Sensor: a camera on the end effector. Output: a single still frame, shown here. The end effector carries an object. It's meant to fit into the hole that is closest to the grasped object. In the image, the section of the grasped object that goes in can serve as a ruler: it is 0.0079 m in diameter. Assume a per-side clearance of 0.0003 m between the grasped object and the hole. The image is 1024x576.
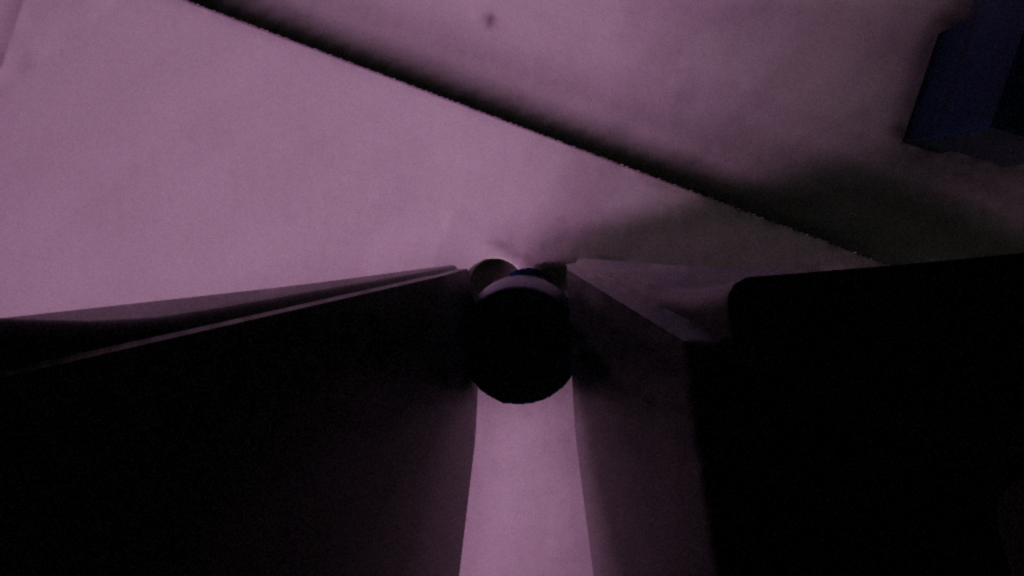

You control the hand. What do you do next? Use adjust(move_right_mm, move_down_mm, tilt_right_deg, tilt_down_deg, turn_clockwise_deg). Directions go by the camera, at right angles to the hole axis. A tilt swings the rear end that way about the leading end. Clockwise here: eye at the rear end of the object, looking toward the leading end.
adjust(-4.7, -0.7, 2, -7, 0)
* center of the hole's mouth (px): [494, 289]
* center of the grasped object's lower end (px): [528, 296]
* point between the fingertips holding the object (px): [515, 298]
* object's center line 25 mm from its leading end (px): [520, 340]
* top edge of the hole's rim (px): [494, 258]
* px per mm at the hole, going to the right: 7.2
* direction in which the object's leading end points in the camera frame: [0.05, -0.17, 0.98]
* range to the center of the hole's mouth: 11.2 cm
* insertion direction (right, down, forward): [0.01, -0.06, 1.00]

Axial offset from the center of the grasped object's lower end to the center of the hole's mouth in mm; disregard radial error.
Hard to tell when looking along the axis: probably 1 to 13 mm. A side view would settle it.
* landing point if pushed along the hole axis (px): [528, 294]
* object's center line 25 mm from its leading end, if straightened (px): [529, 312]
